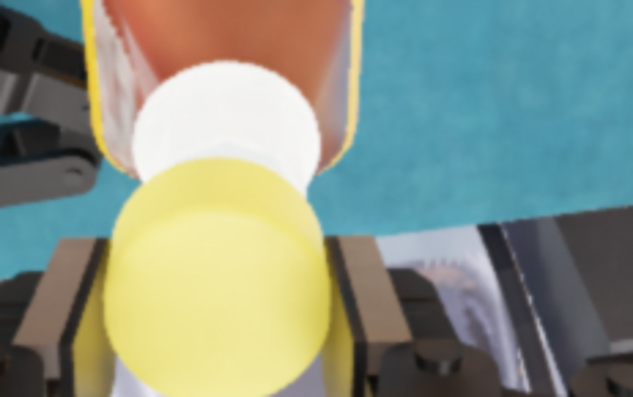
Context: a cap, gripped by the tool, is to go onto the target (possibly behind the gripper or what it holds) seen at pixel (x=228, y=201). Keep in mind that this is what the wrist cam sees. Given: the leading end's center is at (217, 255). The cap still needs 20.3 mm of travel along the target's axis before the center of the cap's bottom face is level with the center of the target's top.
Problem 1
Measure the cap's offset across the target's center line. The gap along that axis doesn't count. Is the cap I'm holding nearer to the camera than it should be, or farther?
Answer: It's nearer than it should be.

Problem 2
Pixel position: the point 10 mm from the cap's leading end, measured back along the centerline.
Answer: (217, 287)

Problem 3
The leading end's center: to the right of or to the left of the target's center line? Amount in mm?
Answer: 2 mm left

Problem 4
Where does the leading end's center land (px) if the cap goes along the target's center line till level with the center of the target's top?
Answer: (217, 180)

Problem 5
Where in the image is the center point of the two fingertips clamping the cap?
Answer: (219, 319)

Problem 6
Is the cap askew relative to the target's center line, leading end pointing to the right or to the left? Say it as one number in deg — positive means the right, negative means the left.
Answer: 0

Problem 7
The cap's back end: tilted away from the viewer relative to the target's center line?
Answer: no

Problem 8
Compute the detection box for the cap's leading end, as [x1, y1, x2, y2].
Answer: [111, 156, 323, 347]

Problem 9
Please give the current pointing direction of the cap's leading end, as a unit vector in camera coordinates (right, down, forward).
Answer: [-0.05, -0.37, 0.93]

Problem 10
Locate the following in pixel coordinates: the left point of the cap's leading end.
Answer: (110, 257)
